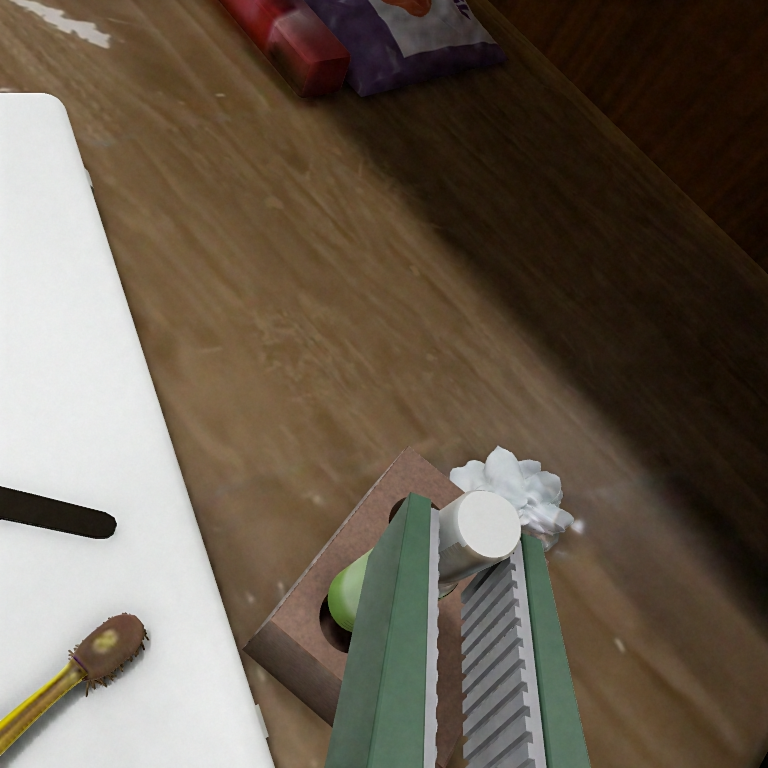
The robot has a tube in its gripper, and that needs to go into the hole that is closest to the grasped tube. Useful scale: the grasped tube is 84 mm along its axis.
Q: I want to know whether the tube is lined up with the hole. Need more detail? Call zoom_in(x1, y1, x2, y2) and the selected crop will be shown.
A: zoom_in(260, 520, 420, 680)
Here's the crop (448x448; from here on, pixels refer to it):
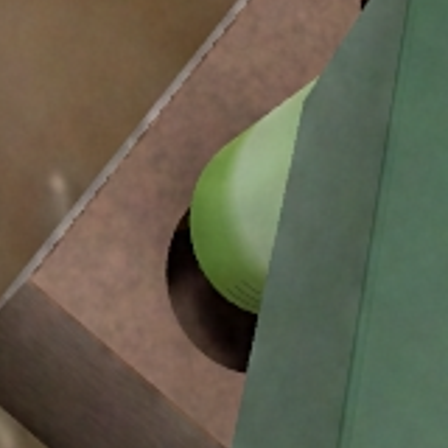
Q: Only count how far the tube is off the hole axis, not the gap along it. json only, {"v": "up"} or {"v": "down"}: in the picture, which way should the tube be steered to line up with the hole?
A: {"v": "down"}
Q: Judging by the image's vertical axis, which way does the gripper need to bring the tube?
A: Down
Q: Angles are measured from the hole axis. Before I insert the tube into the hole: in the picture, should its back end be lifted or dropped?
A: Lifted
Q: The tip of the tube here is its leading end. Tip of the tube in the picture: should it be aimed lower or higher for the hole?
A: lower
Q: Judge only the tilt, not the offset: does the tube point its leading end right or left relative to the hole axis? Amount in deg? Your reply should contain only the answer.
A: right, 1°
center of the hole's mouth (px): [262, 273]
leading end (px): [272, 224]
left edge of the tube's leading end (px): [186, 216]
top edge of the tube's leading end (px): [276, 134]
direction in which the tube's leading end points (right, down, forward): [-0.33, 0.44, 0.83]
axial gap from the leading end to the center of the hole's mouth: 3 mm
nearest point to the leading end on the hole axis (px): [271, 266]
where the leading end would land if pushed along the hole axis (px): [262, 232]
